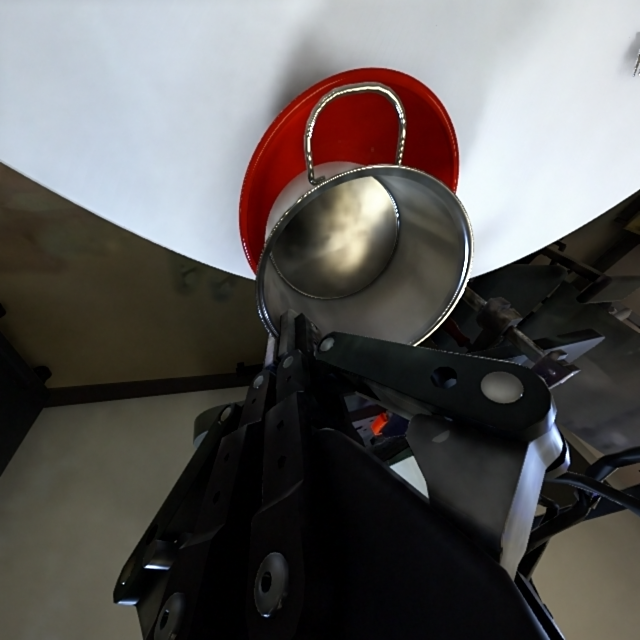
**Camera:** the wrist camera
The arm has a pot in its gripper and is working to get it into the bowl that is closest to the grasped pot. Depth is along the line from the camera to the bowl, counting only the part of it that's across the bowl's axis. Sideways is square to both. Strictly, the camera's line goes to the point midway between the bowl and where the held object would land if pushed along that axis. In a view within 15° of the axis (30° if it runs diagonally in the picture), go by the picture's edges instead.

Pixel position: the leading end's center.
[334, 242]

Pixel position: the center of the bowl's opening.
[356, 230]

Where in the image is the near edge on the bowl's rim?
[280, 129]

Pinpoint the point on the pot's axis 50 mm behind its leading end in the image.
[355, 275]

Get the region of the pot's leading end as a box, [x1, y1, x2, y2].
[266, 162, 399, 300]

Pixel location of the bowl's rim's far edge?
[396, 283]

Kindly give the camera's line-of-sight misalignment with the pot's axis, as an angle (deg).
22°

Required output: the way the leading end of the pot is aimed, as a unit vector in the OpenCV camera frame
[-0.16, -0.59, 0.79]

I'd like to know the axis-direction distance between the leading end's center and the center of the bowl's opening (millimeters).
15 mm

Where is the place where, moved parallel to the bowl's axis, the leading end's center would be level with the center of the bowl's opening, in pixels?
[328, 232]

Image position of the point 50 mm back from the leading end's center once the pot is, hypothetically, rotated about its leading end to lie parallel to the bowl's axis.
[367, 287]

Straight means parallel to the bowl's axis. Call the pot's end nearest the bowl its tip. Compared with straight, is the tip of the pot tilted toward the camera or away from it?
The tip is tilted 12° away from the camera.

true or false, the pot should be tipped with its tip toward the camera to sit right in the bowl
true

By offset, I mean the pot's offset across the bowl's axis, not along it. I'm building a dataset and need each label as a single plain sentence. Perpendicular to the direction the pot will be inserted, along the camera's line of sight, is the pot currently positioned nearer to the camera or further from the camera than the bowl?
It is positioned nearer to the camera.
